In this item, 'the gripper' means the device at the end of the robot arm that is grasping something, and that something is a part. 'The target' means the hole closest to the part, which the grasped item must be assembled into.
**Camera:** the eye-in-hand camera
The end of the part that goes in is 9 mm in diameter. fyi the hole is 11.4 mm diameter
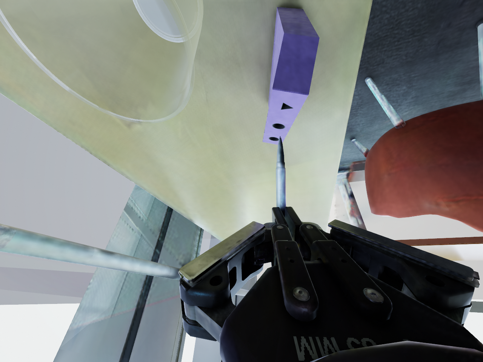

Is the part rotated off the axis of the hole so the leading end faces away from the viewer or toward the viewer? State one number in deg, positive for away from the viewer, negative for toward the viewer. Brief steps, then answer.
If it were straight, the part would be seen about 68° from end-on
It's seen about 76° from end-on
Its tail end leans 76 - 68 = 8° away from the viewer, so its leading end points toward the viewer
So: -8
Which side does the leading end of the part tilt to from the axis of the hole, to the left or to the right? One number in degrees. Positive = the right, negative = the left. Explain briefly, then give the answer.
Leading end at [280, 136]
50 mm back along its center line: [280, 189]
If it were straight, that would be at [269, 187]
The difference has a component of 11.4 px to the right
At about 1.09 px/mm, that's 11.4 / 1.09 = 10.5 mm
Its tail end leans asin(10.5 / 50) = 12° that way, so its leading end points to the left
So: -12
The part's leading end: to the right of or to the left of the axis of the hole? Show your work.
Leading end at [280, 136], hole at [278, 126]
Gap along the axis ≈ 10.5 mm
Pushed straight in, it lands at [282, 125]
Its miss has a component of 3.4 px to the right
Scale that way ≈ 1.06 px/mm
Offset = 3.4 / 1.06 = 3.2 mm
So: right
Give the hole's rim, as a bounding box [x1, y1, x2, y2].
[272, 123, 284, 128]
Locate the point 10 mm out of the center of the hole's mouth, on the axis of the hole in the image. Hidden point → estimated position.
[276, 136]
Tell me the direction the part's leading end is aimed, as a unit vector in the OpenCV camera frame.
[-0.01, -1.00, 0.00]
